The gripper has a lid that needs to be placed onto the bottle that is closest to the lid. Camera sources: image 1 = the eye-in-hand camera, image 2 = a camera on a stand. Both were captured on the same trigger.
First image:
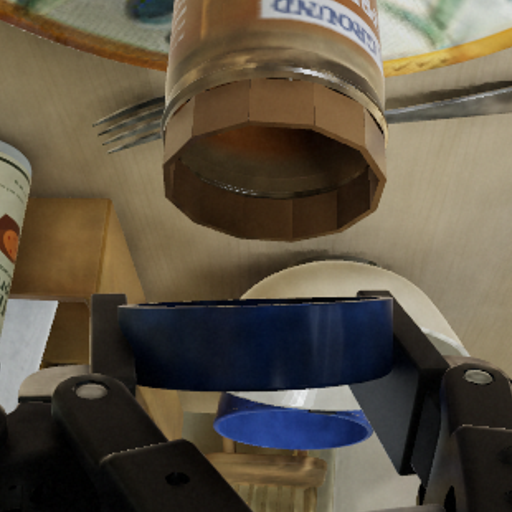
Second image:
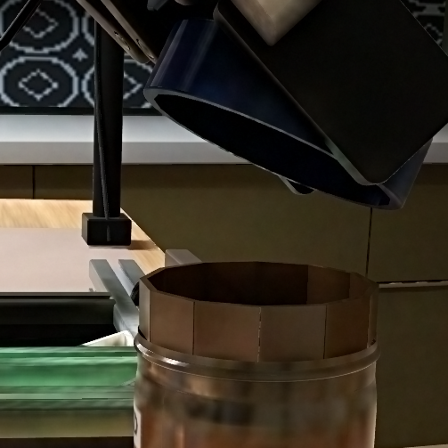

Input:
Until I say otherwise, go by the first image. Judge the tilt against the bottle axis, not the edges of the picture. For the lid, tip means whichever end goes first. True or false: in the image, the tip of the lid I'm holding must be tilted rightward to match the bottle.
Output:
True

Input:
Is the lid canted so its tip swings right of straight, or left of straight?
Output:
Left

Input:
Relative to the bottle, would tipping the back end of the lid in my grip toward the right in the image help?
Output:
No

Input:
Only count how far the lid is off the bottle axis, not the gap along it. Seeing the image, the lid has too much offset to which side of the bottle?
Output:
The left

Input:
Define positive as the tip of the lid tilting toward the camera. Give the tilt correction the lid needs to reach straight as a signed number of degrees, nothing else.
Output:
-25

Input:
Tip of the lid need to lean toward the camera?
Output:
No

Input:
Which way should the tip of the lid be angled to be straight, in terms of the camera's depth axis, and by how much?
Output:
Away from the camera, 25°
